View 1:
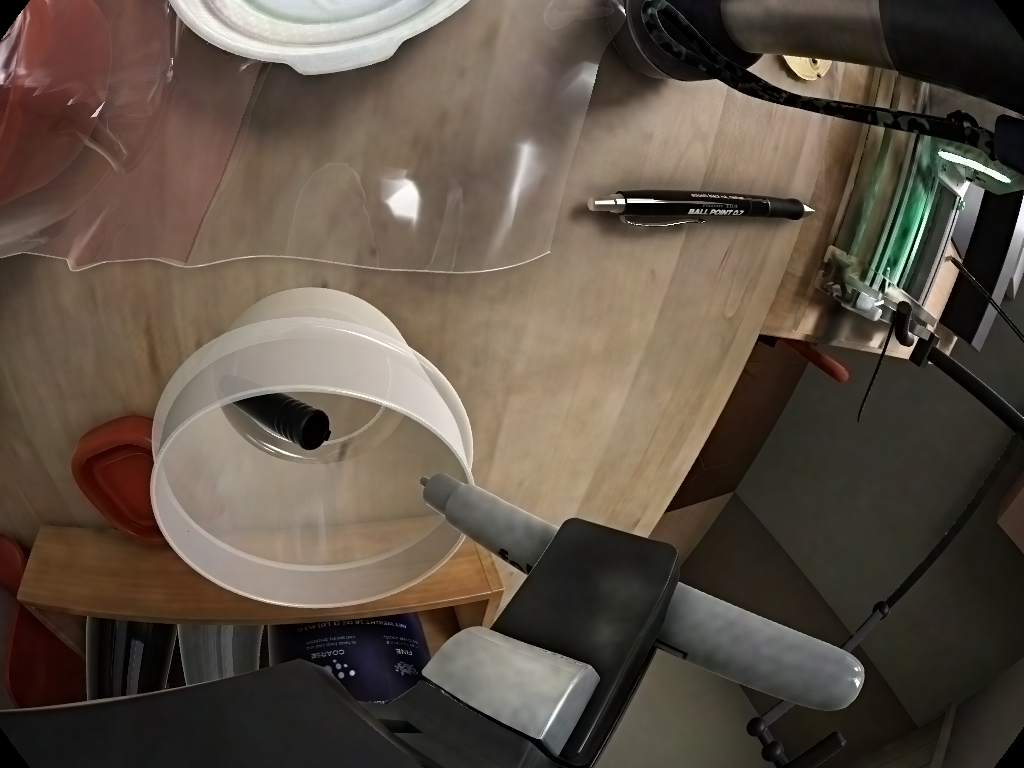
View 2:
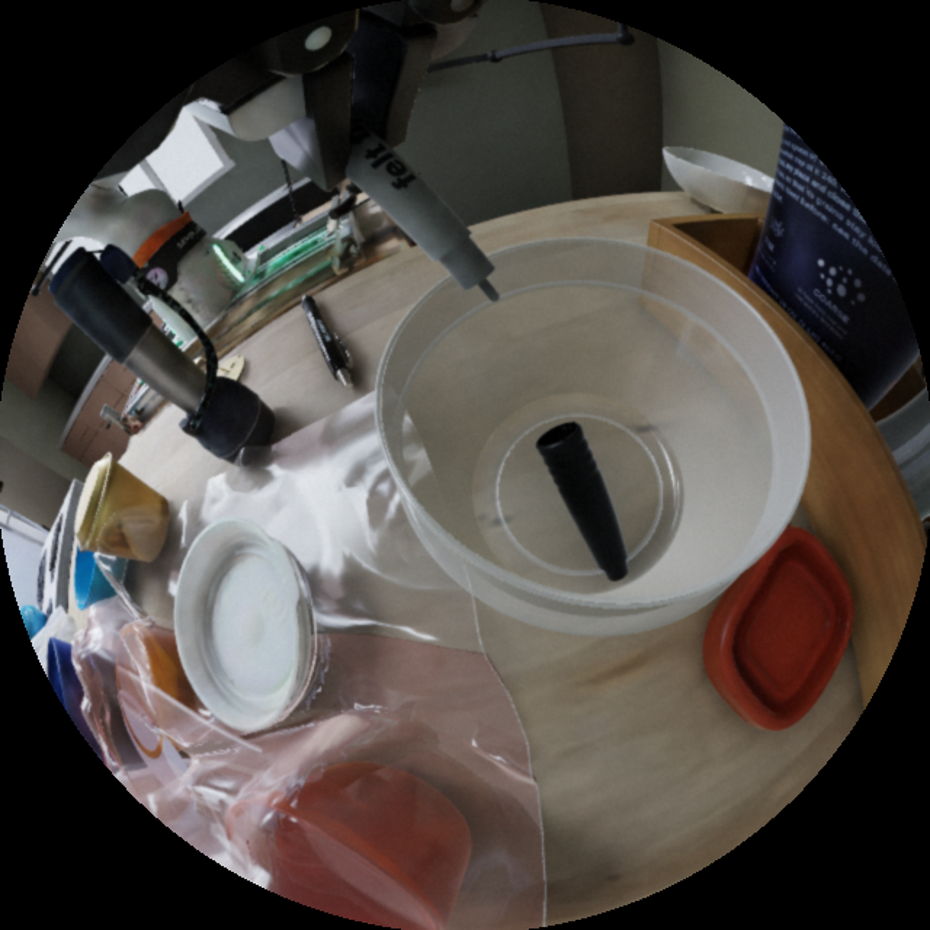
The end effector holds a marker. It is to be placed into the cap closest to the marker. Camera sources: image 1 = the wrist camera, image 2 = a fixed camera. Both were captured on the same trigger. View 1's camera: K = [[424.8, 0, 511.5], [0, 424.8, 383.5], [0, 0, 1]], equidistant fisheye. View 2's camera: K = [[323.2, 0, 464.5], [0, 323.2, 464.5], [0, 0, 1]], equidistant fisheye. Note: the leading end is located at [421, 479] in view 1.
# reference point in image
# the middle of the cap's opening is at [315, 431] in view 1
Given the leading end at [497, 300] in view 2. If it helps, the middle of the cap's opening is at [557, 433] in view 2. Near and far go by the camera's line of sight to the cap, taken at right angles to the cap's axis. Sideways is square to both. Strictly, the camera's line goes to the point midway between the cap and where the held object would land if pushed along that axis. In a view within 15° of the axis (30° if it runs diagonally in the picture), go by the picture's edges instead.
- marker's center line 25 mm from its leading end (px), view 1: [487, 520]
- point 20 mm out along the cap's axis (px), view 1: [366, 455]
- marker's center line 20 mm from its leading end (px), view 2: [444, 237]
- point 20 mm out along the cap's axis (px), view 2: [518, 360]
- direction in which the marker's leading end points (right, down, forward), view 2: [0.62, 0.56, 0.55]
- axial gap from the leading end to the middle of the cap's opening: 35.1 mm
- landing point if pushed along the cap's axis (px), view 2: [564, 424]
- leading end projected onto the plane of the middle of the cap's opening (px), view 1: [325, 435]
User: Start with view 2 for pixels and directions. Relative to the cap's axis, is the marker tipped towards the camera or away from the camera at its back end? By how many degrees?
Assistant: 22° towards
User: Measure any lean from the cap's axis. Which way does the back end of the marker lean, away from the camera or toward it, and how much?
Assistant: Toward the camera, 22 degrees.
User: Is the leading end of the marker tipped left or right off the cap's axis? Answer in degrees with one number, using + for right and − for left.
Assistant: 7
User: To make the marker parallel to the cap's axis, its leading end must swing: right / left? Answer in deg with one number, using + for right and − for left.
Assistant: -7
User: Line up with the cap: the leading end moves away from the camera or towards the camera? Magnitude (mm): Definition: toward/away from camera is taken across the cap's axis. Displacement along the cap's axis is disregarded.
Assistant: 4.3 mm towards
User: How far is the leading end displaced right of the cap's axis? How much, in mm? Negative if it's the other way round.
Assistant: 2.8
